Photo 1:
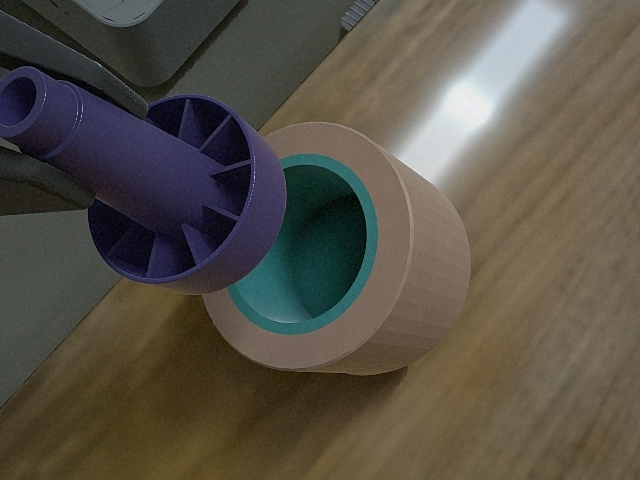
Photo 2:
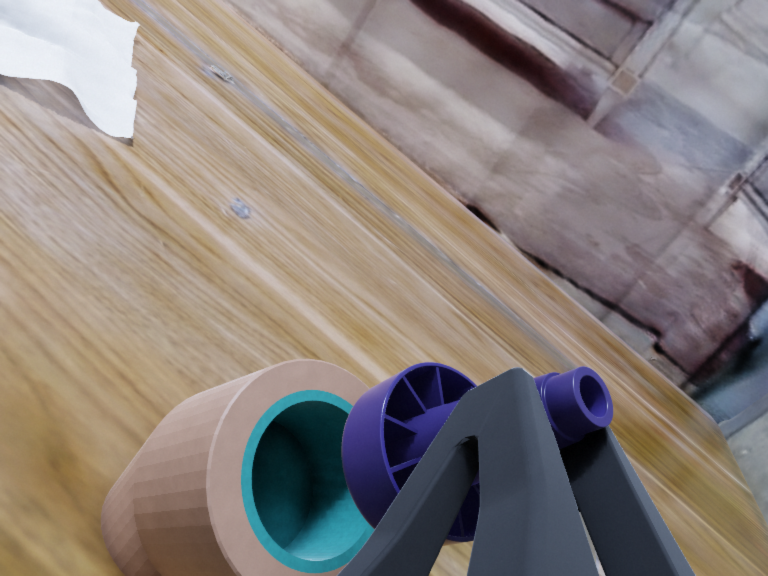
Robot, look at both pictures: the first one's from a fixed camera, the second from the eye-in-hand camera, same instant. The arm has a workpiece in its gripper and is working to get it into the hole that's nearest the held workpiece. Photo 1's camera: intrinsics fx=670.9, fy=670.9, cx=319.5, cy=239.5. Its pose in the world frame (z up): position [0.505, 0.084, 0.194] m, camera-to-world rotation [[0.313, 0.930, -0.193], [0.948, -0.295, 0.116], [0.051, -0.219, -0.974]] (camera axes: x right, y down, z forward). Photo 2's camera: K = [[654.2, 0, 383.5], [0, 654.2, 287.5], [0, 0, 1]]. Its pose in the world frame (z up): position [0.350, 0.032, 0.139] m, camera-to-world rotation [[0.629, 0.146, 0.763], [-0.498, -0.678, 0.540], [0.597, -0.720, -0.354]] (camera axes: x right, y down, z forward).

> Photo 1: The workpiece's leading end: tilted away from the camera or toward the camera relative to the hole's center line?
away
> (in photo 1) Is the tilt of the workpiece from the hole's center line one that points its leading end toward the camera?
no
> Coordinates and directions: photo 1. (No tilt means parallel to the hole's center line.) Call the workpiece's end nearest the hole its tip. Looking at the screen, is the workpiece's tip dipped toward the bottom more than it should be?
Yes
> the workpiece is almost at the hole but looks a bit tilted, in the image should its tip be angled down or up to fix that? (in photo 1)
its tip should be angled up.
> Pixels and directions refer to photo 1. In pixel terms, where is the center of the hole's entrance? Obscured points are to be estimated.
(294, 242)
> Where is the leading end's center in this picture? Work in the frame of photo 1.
(212, 210)
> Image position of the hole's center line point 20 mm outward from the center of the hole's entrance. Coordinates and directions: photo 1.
(245, 225)
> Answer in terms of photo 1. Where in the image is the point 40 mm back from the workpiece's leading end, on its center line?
(68, 130)
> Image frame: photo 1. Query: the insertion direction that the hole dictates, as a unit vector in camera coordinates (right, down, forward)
[0.49, 0.18, 0.85]
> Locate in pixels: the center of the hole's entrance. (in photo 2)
(319, 477)
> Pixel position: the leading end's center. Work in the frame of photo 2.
(402, 464)
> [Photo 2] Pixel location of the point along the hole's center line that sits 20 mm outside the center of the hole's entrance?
(370, 470)
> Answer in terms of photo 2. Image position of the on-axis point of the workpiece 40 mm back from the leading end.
(547, 412)
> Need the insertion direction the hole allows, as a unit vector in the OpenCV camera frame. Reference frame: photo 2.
[-0.66, 0.28, 0.70]
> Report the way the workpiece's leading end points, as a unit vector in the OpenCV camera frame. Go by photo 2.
[-0.62, 0.41, 0.67]
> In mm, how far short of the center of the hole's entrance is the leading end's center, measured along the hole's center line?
31.6 mm
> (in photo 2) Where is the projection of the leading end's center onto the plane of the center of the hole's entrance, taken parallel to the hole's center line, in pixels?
(317, 476)
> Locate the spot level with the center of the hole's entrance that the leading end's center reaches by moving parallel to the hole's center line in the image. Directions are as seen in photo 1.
(294, 239)
